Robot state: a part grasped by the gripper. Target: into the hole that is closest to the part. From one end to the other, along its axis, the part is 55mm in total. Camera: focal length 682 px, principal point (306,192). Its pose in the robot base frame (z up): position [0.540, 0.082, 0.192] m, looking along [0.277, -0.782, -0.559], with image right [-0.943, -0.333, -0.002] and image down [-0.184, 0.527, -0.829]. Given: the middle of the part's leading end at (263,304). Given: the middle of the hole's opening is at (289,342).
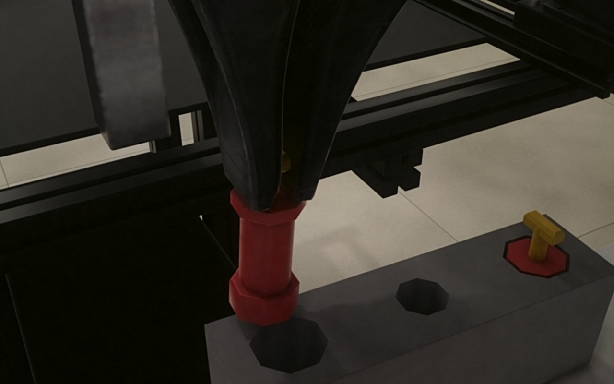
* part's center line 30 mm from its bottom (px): (267,222)
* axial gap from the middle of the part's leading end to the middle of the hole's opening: 5 mm
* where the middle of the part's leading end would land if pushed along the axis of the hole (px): (264,317)
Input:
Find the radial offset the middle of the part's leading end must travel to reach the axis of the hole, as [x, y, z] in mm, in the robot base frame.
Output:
[-10.8, 7.3, 0.0]
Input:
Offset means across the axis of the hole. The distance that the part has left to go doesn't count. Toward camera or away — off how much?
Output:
11 mm away from the camera.
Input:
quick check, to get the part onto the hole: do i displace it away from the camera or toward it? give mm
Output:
toward the camera, 11 mm
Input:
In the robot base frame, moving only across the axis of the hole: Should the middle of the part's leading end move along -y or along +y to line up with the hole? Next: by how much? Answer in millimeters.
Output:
+y, 7 mm
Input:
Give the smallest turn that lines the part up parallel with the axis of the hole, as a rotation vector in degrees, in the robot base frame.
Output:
[-3, 3, 0]
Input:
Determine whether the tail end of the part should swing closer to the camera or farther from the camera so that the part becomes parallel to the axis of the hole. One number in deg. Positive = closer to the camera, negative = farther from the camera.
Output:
1
